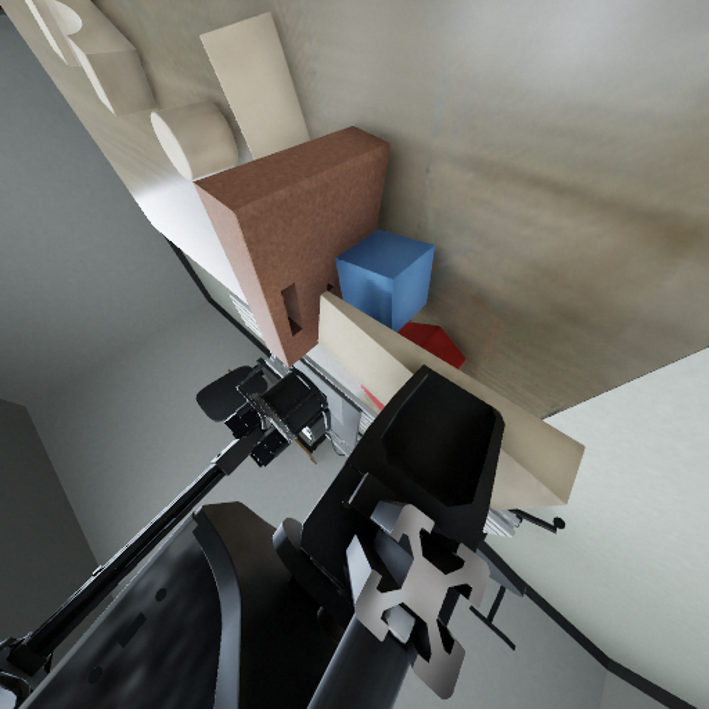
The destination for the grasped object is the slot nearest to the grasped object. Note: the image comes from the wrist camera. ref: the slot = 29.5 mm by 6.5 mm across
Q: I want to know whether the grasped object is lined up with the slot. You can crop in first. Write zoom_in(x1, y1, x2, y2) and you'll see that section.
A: zoom_in(120, 200, 530, 610)
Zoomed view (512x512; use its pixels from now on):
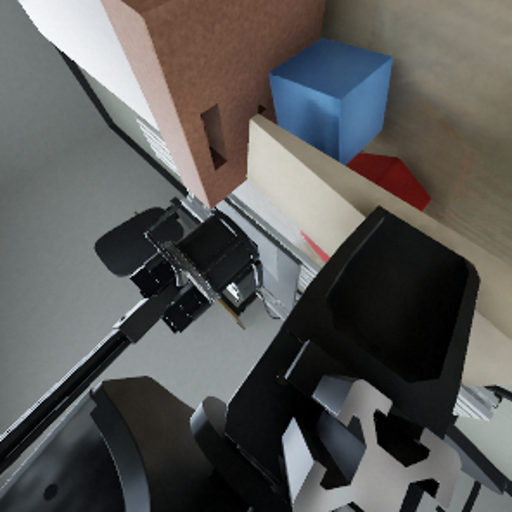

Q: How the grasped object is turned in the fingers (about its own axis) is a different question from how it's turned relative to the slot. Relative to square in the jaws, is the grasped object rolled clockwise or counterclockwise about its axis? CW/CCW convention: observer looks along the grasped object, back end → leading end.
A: Clockwise

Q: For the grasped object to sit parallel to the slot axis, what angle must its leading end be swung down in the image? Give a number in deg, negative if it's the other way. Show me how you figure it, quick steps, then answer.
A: Leading end at [251, 148]
50 mm back along its center line: [377, 245]
If it were straight, that would be at [375, 248]
The difference has a component of 2.9 px up in the image
At about 3.5 px/mm, that's 2.9 / 3.5 = 0.8 mm
Its back end leans asin(0.8 / 50) = 1° that way, so its leading end points down in the image
Final answer: -1

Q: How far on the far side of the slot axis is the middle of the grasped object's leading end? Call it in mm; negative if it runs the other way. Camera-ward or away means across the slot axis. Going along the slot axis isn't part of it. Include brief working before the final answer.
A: Leading end at [251, 148], slot at [216, 140]
Gap along the axis ≈ 11.3 mm
Pushed straight in, it lands at [228, 130]
Its miss has a component of 2.5 px away from the camera
Scale that way ≈ 1.68 px/mm
Offset = 2.5 / 1.68 = 1.5 mm
Final answer: 1.5

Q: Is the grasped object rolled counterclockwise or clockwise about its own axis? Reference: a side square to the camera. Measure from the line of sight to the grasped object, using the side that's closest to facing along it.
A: Clockwise

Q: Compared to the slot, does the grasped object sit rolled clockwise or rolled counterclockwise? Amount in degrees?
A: Clockwise, 7 degrees

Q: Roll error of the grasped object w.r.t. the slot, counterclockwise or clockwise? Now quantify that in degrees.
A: Clockwise, 7 degrees

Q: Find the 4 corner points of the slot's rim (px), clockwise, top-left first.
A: [200, 114], [217, 103], [228, 160], [215, 170]

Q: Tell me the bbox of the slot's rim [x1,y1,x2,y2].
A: [200, 103, 228, 170]

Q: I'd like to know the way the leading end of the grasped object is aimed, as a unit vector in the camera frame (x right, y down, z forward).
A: [-0.76, -0.60, 0.27]
